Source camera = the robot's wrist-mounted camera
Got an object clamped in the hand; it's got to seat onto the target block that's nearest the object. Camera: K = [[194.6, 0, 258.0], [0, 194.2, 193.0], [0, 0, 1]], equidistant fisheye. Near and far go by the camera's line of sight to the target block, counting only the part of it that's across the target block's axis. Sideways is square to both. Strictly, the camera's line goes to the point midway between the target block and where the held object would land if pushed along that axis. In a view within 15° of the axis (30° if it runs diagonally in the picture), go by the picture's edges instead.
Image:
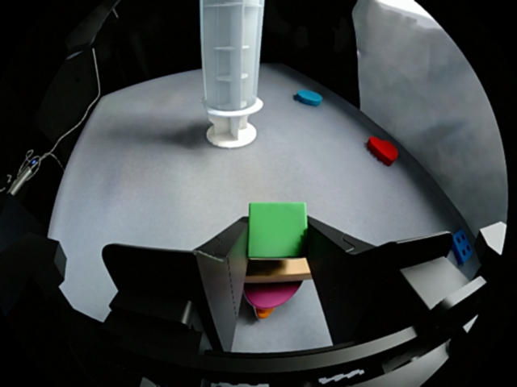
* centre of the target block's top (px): [286, 258]
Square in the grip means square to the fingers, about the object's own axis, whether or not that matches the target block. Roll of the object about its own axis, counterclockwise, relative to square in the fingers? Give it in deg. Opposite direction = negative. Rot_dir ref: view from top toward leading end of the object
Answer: -2
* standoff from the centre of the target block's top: 9 mm
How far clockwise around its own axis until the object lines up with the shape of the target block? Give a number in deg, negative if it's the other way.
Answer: -2
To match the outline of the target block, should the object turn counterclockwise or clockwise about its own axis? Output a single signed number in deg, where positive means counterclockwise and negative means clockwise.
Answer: 2
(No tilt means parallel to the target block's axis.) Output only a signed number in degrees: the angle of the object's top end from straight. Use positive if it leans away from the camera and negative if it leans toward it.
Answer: -18
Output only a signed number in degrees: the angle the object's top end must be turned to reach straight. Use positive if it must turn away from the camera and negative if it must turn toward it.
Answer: 18
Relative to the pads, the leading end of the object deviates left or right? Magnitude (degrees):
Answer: 1° right
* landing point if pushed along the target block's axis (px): [272, 243]
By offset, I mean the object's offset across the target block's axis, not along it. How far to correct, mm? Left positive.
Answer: -12 mm
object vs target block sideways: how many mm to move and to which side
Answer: 12 mm, right
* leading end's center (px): [274, 237]
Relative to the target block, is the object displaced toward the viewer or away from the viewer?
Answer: Away from the viewer
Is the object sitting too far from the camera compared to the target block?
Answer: Yes
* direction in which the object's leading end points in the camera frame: [0.02, 0.36, 0.93]
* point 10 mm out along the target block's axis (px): [289, 252]
